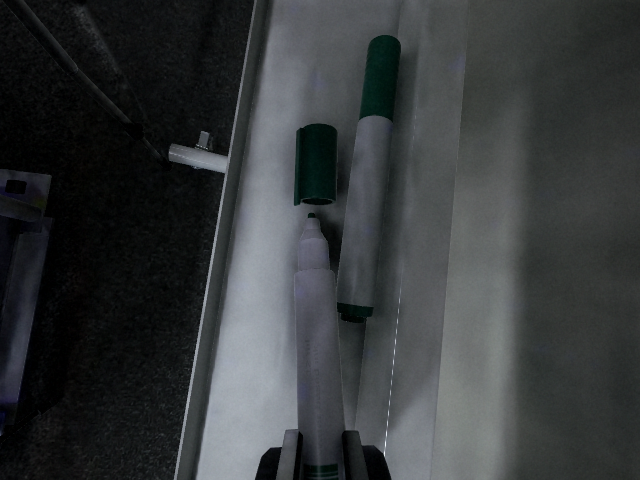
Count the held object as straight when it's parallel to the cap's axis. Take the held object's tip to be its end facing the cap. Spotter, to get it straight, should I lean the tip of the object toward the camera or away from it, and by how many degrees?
Toward the camera, 19°
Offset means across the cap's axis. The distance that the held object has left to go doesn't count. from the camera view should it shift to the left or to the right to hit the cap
to the right
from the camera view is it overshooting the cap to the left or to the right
to the left
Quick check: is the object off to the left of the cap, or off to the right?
It's off to the left.
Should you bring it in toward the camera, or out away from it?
In toward the camera
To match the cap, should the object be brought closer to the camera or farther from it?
Closer
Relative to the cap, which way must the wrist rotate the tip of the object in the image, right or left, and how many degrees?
Right, 4 degrees
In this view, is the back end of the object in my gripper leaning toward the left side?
No
